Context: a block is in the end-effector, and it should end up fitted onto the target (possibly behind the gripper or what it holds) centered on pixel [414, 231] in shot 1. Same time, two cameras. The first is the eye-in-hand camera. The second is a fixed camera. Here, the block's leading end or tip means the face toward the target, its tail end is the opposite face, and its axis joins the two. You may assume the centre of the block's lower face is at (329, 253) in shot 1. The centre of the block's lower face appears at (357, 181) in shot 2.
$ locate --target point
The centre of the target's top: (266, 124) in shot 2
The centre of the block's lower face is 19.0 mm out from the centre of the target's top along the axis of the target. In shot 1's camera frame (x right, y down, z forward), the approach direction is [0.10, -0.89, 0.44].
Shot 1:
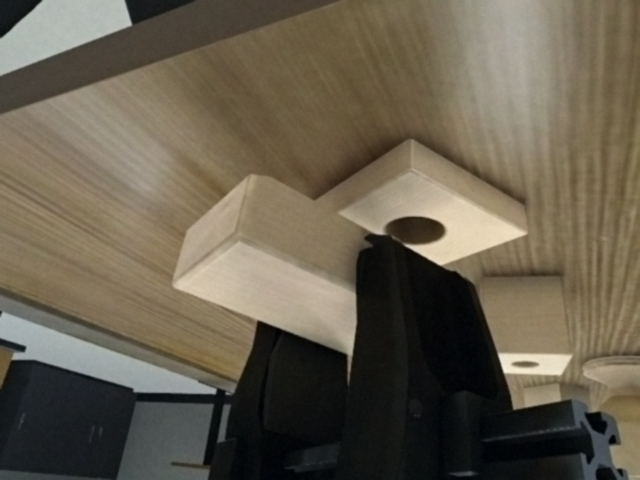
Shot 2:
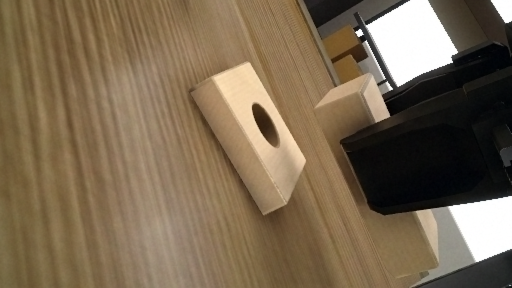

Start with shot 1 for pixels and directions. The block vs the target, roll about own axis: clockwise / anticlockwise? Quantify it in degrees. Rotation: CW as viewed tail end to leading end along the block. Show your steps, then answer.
Across its leading end, its midline runs from (215, 199) to (420, 297)
Matched to the target, that would run from (214, 199) to (421, 296)
So it's rolled about 1° clockwise
So: clockwise, 1°
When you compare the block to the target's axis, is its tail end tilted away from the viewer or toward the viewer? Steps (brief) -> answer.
If it were straight, the block would be seen about 65° from end-on
It's seen about 59° from end-on
Its tail end leans 65 - 59 = 6° toward the viewer, so its leading end points away from the viewer
So: toward
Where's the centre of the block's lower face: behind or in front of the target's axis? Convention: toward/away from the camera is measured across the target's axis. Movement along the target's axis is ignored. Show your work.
Shot 1: leading end at (329, 253), target at (414, 231)
Shot 2: leading end at (357, 181), target at (266, 124)
Let g be the gap along the axis, d the offset away from shot 1's camera, and s the offset to the right in shot 1
s ≈ -21.6 mm
In shot 1 it looks 5.5 mm out along the axis: 0.88 g + 0.47 d + 0.04 s = 5.5
In shot 2 it looks 31.2 mm across the axis (down is positive): -0.72 d - 0.7 s = 31.2
Solving: g = 19.2 mm, d = -22.3 mm
So: in front
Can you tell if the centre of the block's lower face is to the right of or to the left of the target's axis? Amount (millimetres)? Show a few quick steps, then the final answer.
Leading end at (329, 253), target at (414, 231)
Gap along the axis ≈ 19.0 mm
Pushed straight on, it lands at (336, 186)
Its miss has a component of 80.0 px to the left
Scale that way ≈ 3.71 px/mm
Offset = 80.0 / 3.71 = 21.6 mm
So: left, 21.6 mm
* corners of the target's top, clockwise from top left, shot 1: (306, 229), (409, 167), (531, 234), (418, 275)
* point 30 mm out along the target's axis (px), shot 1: (412, 332)
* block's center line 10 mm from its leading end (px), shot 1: (325, 291)
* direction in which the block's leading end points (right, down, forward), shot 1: [0.10, -0.84, 0.54]
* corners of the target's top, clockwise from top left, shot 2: (210, 75), (248, 59), (307, 161), (288, 206)
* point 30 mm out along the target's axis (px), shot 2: (343, 83)
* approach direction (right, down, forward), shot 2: [-0.83, 0.44, 0.35]
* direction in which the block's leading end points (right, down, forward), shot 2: [-0.84, 0.35, 0.42]
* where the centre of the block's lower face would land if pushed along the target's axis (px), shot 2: (308, 203)
